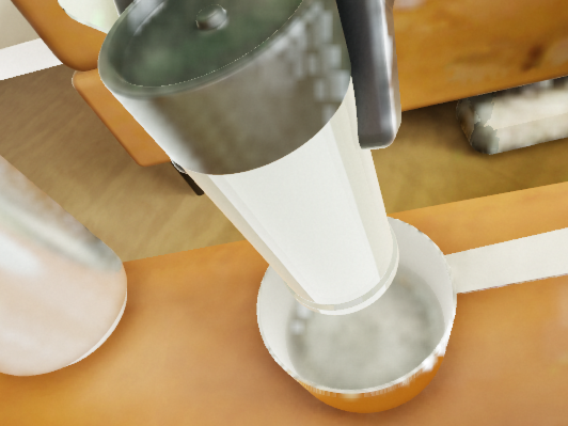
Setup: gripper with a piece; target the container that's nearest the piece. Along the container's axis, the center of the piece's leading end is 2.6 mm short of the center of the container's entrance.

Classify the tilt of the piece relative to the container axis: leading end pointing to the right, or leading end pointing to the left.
right
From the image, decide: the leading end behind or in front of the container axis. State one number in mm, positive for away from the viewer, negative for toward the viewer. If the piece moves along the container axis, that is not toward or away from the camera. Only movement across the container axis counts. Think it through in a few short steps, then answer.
Leading end at (339, 259), container at (351, 290)
Gap along the axis ≈ 2.6 mm
Pushed straight in, it lands at (341, 264)
Its miss has a component of 28.3 px away from the viewer
Scale that way ≈ 3.05 px/mm
Offset = 28.3 / 3.05 = 9.3 mm
Final answer: 9.3
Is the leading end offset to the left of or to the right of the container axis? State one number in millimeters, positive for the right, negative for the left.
-0.6
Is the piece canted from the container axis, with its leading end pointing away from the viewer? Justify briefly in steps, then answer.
If it were straight, the piece would be seen about 34° from end-on
It's seen about 31° from end-on
Its top leans 34 - 31 = 3° toward the viewer, so its leading end points away from the viewer
Final answer: yes
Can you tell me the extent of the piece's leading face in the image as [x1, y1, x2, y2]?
[284, 210, 398, 315]
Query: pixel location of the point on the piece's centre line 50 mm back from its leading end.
(269, 126)
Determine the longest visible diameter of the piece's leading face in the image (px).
117 px
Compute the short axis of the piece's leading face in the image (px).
101 px
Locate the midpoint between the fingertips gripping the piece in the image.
(294, 151)
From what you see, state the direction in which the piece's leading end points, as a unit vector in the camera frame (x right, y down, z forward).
[0.27, 0.46, 0.84]
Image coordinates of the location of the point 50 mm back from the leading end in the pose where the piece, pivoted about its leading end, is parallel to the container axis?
(290, 105)
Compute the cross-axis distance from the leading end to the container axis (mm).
9.3 mm
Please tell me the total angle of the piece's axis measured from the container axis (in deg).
7°
